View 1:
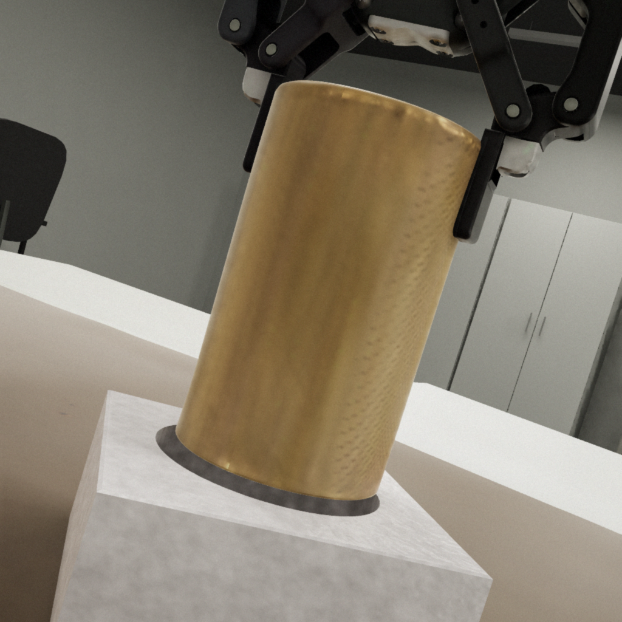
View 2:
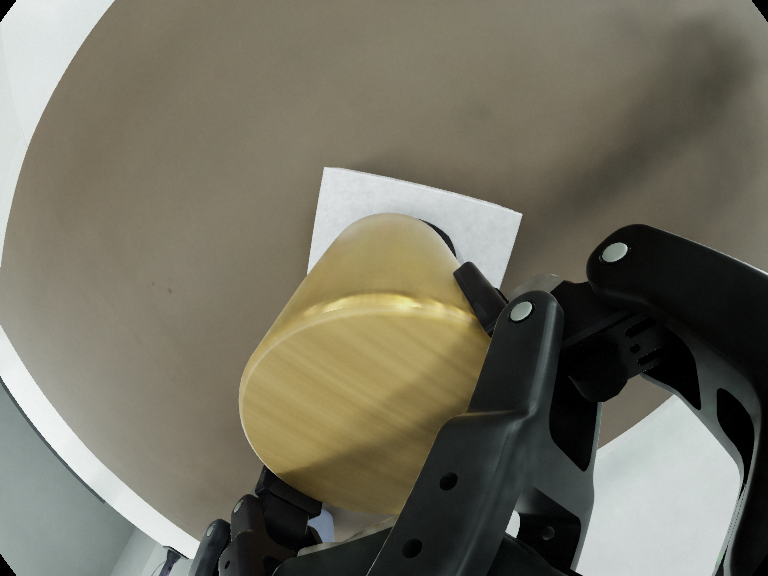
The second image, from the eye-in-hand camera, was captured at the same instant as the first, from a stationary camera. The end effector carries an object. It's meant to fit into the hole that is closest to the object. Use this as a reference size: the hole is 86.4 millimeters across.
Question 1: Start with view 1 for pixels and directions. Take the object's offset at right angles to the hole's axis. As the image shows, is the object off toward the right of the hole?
Yes
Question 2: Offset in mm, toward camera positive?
-8.0 mm
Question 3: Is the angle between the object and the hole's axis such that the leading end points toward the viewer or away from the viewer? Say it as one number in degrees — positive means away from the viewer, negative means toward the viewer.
1
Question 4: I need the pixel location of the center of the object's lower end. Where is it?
(276, 458)
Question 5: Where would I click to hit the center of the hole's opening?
(268, 465)
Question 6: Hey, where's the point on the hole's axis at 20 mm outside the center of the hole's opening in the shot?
(284, 414)
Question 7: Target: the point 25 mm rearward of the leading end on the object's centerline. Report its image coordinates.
(295, 395)
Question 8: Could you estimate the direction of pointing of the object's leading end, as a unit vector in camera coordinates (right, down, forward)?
[-0.30, 0.95, 0.07]
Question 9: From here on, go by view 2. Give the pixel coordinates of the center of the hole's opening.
(399, 283)
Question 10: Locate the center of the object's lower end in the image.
(389, 276)
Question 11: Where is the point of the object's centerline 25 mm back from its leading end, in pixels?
(389, 291)
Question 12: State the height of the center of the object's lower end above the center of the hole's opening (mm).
1.5
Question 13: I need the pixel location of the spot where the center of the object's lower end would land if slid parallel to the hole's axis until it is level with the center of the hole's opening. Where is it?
(389, 275)
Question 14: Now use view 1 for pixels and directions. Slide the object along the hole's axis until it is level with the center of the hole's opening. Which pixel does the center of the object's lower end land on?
(275, 462)
